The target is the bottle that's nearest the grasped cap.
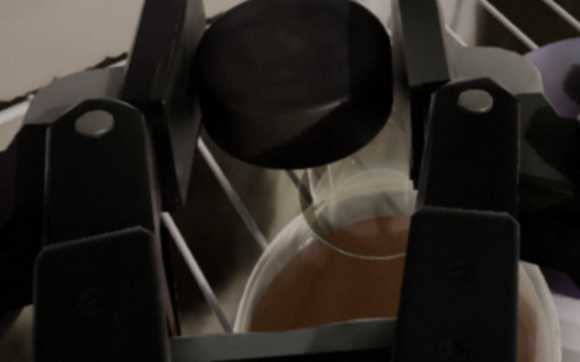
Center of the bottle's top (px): (376, 140)
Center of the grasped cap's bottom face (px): (298, 100)
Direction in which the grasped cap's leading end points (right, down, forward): [-0.03, 0.81, 0.59]
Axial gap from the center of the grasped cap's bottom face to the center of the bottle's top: 14 mm
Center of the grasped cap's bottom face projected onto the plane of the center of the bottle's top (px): (307, 157)

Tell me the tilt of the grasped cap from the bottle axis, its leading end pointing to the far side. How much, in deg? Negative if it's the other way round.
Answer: -3

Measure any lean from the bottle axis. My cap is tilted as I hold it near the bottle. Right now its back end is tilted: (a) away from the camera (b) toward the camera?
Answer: a

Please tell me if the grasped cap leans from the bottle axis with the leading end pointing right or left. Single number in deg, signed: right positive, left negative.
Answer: -3

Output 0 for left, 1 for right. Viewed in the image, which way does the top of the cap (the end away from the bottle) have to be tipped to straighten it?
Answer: 0

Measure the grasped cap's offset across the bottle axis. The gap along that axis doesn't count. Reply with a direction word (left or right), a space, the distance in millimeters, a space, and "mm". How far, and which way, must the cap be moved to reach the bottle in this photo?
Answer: right 12 mm

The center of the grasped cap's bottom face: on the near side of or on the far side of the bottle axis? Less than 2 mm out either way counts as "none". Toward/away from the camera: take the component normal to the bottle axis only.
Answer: none
